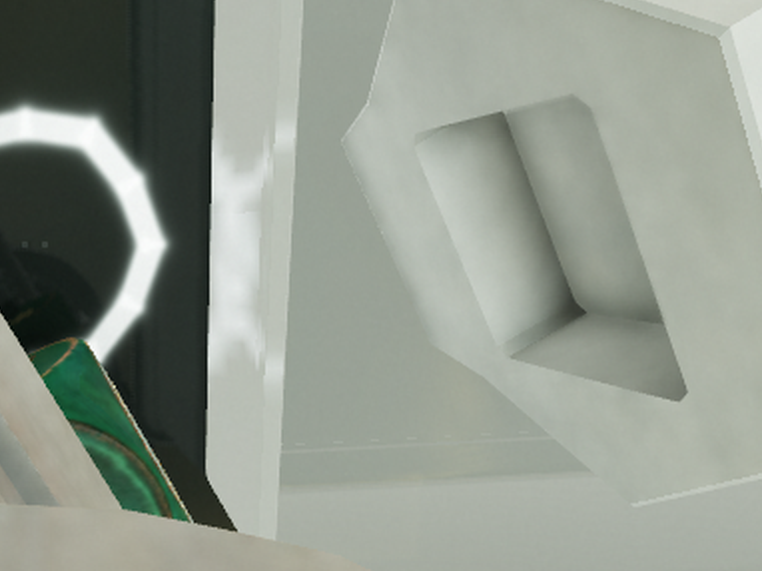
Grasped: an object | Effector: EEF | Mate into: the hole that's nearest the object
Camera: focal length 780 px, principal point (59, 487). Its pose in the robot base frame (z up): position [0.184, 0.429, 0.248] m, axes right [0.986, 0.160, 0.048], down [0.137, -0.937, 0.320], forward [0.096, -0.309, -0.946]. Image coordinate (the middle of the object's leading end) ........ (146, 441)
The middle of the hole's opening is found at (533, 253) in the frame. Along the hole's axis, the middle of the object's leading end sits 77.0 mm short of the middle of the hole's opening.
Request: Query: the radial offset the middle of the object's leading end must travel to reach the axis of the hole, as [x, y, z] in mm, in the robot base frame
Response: [2.8, -3.3, 7.6]
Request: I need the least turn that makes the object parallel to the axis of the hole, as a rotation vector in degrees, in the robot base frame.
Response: [0, 0, 0]
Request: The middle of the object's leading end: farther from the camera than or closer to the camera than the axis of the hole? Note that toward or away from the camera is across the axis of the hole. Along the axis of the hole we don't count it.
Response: farther
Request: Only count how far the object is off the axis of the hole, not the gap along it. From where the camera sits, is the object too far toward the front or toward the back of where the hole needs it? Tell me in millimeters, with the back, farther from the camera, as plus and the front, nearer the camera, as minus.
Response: +5.8 mm
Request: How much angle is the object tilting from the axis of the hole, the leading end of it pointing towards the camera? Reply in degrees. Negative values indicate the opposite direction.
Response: 0
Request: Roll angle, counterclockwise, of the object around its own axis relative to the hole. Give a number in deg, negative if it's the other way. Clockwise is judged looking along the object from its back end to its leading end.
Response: 1
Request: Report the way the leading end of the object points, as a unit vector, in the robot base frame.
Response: [0.76, 0.65, 0.01]
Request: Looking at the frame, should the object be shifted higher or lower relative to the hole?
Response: Lower
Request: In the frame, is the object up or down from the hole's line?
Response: It's up from the line in the frame.
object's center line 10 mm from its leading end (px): (103, 466)
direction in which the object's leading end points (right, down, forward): [0.85, -0.50, -0.13]
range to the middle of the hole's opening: 17.1 cm
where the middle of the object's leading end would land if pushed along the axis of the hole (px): (500, 232)
